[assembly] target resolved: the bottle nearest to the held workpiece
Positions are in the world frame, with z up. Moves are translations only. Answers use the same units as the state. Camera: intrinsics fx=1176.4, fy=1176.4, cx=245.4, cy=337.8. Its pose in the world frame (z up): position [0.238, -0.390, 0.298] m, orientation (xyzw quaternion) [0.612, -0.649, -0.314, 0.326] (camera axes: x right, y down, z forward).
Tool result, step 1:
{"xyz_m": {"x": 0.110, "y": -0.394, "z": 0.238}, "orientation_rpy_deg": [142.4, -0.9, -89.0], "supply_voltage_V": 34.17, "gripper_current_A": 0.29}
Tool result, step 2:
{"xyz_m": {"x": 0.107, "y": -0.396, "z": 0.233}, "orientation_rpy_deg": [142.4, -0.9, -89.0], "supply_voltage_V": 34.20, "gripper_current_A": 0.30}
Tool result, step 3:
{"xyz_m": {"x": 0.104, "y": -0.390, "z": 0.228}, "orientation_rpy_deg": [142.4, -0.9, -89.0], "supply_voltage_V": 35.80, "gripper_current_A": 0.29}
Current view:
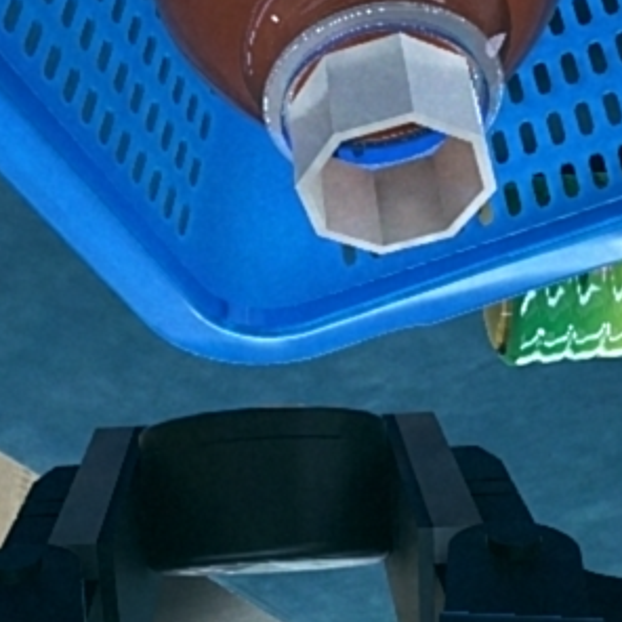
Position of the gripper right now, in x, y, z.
{"x": 0.104, "y": -0.390, "z": 0.228}
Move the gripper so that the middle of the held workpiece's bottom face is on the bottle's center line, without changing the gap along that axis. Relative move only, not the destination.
{"x": 0.016, "y": -0.018, "z": 0.000}
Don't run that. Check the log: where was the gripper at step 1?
{"x": 0.110, "y": -0.394, "z": 0.238}
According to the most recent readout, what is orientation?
[142.4, -0.9, -89.0]
